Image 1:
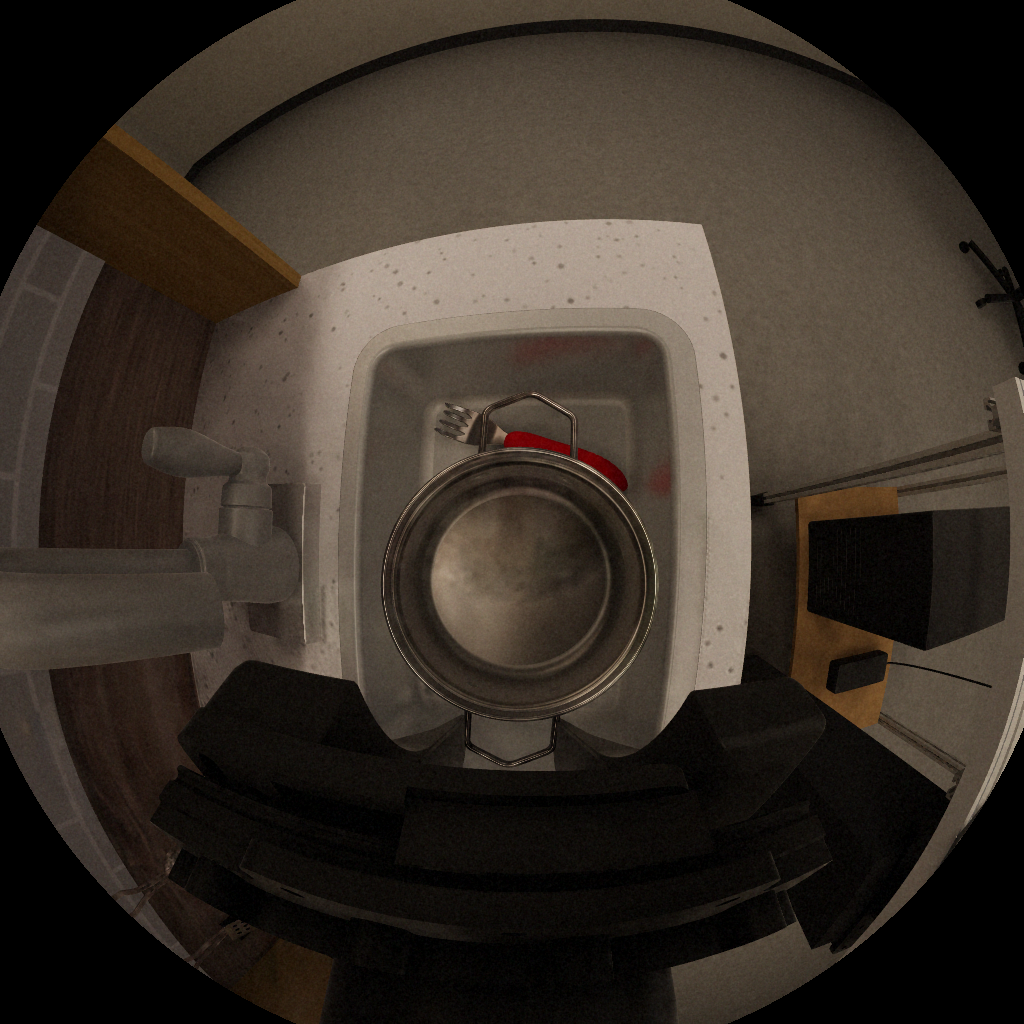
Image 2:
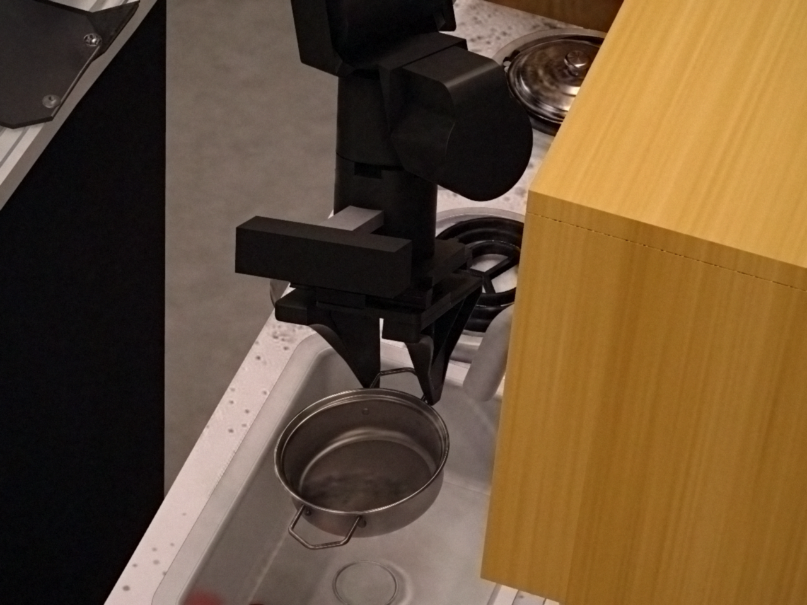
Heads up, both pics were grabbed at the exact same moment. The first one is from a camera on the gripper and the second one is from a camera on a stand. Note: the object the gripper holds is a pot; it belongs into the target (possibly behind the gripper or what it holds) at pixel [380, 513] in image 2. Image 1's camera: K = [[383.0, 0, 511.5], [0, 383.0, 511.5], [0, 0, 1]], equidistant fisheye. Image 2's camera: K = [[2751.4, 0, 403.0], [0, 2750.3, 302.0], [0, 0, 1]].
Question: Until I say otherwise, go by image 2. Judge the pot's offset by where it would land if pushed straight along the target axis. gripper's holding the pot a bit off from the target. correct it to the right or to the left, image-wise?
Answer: to the right
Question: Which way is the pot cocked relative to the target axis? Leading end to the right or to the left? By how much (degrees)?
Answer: right, 10°
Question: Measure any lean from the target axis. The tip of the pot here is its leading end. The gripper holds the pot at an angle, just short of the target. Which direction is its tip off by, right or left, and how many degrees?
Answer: Right, 10 degrees
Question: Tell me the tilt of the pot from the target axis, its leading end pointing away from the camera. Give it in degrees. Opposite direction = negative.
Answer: -1
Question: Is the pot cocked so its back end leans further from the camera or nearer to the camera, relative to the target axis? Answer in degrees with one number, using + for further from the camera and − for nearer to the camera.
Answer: 1
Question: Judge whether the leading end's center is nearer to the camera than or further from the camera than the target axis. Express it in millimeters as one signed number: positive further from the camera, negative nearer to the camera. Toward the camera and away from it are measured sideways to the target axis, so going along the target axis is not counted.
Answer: 7.5
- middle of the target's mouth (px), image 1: x=502, y=567
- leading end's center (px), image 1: x=519, y=581
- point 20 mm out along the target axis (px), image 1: x=491, y=571
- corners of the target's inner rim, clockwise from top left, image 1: x=372, y=349, x=664, y=329, x=648, y=789, x=366, y=753
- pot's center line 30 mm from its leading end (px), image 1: x=520, y=589
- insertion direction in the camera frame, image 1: [0.18, 0.06, 0.98]
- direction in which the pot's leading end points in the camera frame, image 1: [0.01, 0.09, 1.00]
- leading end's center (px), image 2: x=367, y=486
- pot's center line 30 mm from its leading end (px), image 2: x=361, y=449
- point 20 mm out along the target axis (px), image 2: x=382, y=489
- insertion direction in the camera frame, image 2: [-0.06, 0.72, 0.69]
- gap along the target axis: 13.2 mm
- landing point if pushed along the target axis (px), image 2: x=366, y=502
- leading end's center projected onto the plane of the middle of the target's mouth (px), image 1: x=524, y=578
